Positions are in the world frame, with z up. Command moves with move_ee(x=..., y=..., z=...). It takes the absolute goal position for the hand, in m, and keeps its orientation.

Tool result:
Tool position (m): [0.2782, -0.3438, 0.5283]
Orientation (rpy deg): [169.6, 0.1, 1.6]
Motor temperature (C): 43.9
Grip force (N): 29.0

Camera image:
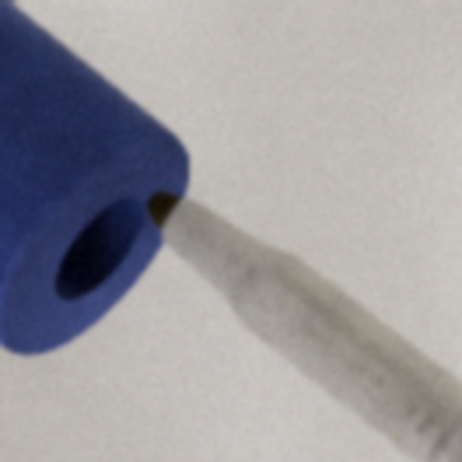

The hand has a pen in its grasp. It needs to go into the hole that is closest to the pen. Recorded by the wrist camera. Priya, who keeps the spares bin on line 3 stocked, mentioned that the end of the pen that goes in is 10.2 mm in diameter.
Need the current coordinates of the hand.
[0.2782, -0.3438, 0.5283]
